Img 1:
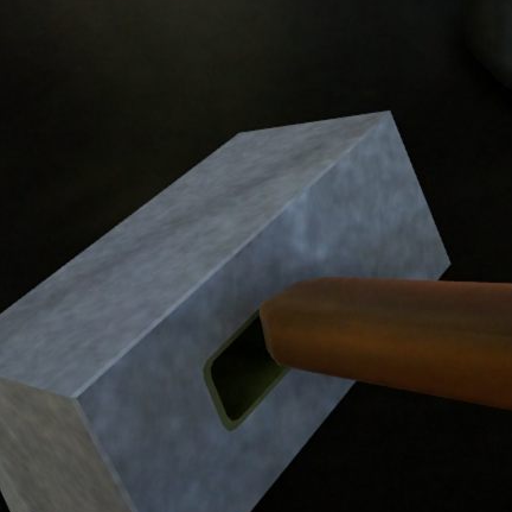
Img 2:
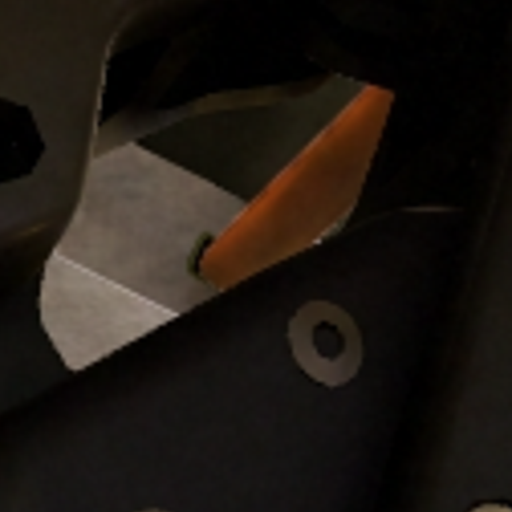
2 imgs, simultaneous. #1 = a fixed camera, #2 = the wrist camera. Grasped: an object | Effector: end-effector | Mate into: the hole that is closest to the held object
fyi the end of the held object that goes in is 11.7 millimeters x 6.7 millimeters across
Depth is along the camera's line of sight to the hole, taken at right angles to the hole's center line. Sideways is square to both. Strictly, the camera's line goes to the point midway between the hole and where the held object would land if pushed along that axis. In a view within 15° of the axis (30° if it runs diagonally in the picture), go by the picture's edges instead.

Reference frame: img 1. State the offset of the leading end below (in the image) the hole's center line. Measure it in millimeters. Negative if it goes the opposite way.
-5.6

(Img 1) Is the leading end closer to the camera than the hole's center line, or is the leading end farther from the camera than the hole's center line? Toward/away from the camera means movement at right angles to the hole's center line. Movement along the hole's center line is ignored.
Closer

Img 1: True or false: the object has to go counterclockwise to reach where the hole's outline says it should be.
True.

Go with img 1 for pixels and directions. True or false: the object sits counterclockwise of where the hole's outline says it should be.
False.

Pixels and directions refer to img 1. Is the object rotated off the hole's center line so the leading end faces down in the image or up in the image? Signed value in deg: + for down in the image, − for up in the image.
-1

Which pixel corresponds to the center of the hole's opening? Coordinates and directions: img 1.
[252, 362]

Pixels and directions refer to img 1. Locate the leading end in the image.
[280, 316]

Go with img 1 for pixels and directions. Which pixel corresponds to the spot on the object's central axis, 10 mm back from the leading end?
[353, 326]

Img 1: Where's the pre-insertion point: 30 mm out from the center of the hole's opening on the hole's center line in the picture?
[490, 404]

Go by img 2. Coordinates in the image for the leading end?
[225, 277]

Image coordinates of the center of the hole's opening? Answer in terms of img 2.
[230, 269]

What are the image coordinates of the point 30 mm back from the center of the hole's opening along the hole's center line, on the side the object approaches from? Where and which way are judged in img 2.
[309, 190]

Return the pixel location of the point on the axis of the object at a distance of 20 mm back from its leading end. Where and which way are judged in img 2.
[278, 223]

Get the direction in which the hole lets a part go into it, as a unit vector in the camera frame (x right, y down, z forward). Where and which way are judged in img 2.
[-0.48, 0.54, 0.70]

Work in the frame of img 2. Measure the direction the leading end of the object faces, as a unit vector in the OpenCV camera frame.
[-0.48, 0.55, 0.68]

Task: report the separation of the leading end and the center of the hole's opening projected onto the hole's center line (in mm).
6.1

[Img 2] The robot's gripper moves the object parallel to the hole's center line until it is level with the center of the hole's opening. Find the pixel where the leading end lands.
[210, 292]

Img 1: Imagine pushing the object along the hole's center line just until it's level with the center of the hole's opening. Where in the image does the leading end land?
[242, 312]
